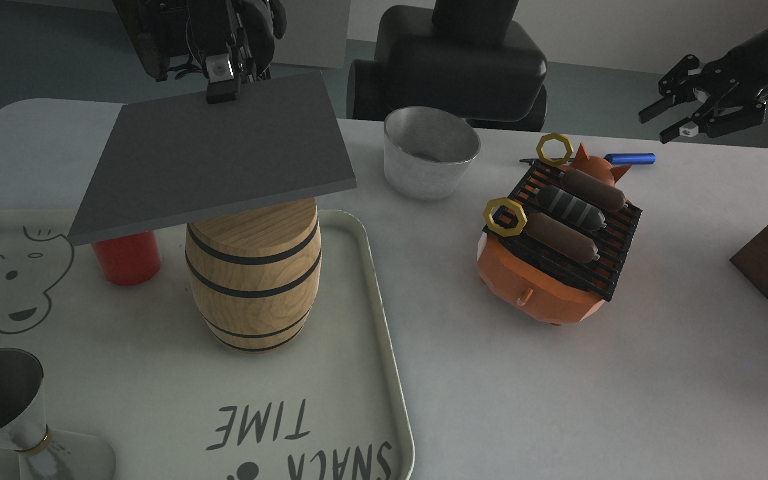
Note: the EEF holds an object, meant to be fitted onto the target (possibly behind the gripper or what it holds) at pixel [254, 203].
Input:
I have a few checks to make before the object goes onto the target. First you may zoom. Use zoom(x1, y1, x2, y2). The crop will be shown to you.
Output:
zoom(0, 0, 440, 440)
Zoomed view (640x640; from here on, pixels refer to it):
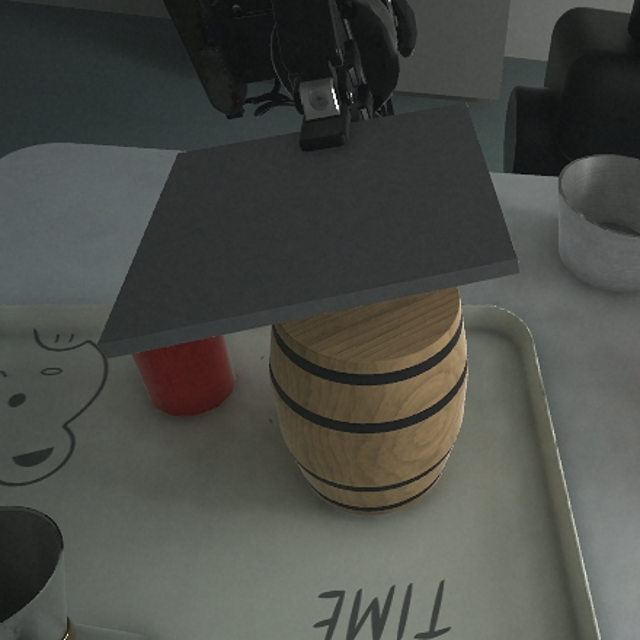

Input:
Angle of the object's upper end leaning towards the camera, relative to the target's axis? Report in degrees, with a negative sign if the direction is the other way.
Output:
-6.3

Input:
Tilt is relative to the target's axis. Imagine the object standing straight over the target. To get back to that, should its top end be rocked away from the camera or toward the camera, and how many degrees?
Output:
Toward the camera, 6.3 degrees.

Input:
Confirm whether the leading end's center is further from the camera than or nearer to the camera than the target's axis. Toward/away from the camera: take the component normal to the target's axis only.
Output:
Further

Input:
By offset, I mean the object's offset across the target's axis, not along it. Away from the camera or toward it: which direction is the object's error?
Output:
Away from the camera.

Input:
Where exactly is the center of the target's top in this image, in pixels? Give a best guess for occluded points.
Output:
[369, 295]

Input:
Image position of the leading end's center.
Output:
[326, 211]

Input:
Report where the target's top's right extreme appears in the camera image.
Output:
[460, 292]

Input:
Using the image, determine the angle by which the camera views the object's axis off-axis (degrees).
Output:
61.9

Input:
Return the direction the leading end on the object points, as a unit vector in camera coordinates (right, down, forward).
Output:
[0.08, 0.72, 0.69]

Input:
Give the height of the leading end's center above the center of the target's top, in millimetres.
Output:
27.8

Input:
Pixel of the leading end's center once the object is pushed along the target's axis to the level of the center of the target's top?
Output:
[331, 262]

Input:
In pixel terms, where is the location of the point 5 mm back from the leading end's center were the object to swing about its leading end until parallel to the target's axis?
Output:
[325, 201]

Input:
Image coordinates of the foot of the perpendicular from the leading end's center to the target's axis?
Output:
[367, 245]
